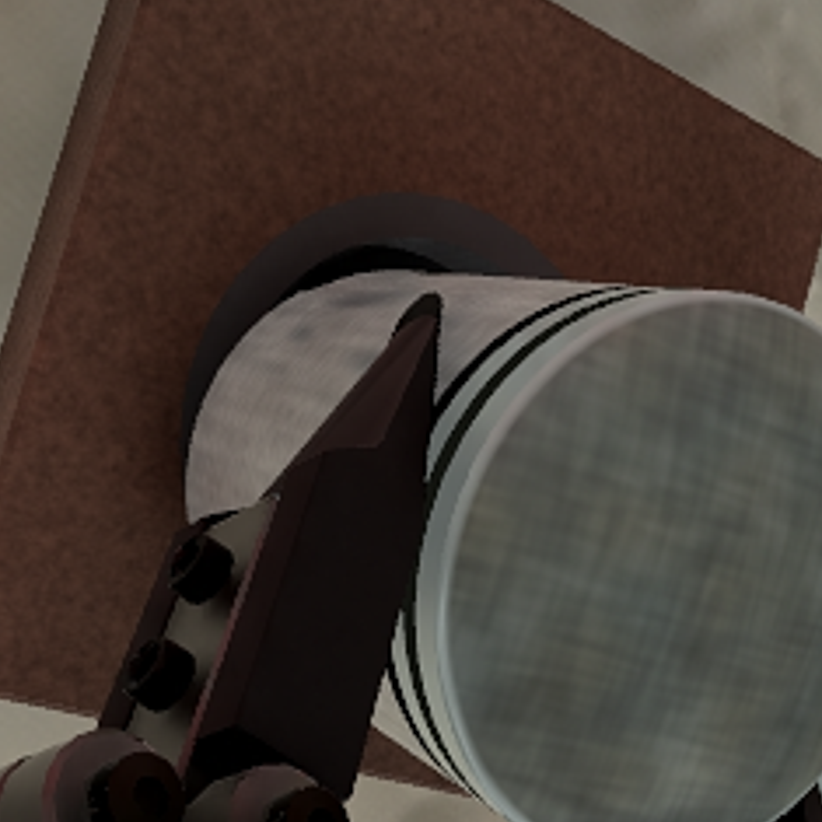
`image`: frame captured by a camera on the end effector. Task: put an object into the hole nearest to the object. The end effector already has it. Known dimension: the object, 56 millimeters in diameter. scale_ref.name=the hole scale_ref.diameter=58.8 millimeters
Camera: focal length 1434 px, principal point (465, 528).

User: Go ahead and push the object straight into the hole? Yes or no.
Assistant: No. Swing the object's rear end 6° toward the top of the picture, pivoting on its leading end. Move the object 5 mm toward the top of the picture and 9 mm to the far side. Then slide it straight in.
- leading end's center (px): (385, 479)
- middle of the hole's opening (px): (417, 445)
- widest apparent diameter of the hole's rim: 411 px
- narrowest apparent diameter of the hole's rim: 358 px
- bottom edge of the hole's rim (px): (401, 649)
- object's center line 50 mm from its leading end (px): (589, 551)
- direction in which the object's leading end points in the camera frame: [-0.48, -0.18, 0.86]
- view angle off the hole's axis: 29°
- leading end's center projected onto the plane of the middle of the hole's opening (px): (361, 476)
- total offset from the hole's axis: 10 mm
